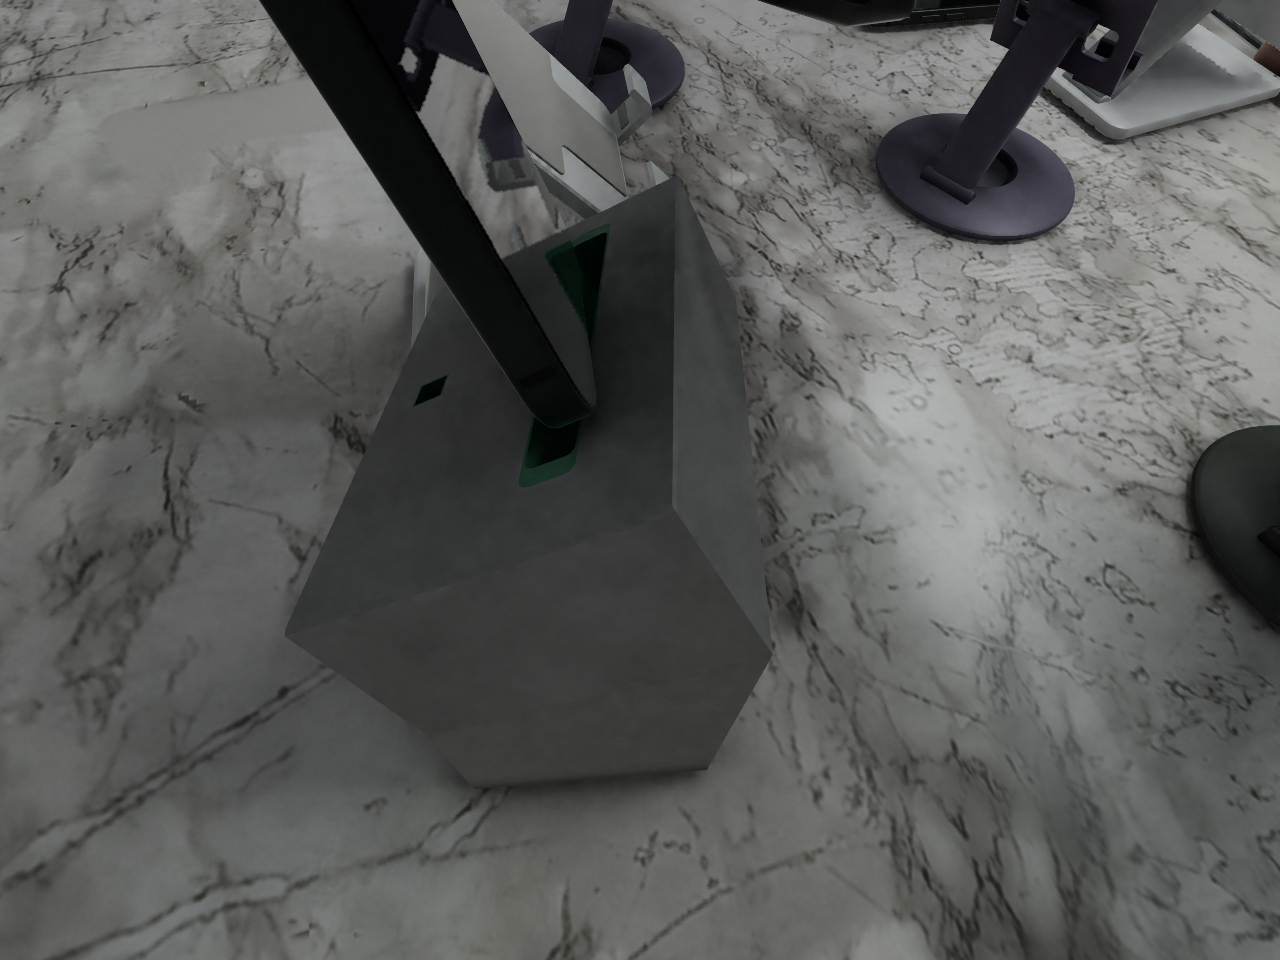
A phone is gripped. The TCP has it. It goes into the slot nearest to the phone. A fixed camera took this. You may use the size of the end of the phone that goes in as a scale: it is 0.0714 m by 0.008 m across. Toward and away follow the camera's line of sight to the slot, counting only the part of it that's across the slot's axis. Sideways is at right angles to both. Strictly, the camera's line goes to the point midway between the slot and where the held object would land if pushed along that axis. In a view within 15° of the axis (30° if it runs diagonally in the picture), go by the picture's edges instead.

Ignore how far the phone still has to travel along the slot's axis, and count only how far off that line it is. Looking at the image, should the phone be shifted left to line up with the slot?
No
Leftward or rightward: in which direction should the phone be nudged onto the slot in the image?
Rightward
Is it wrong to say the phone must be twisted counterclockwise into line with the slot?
Yes
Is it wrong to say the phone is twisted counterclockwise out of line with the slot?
No
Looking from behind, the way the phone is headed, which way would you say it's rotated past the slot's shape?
Counterclockwise.
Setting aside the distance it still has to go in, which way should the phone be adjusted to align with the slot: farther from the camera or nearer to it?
Farther
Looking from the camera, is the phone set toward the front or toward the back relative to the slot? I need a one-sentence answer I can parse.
It is set toward the front.
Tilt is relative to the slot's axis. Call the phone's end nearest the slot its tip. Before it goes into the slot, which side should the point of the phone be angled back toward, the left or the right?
It should be angled back toward the right.
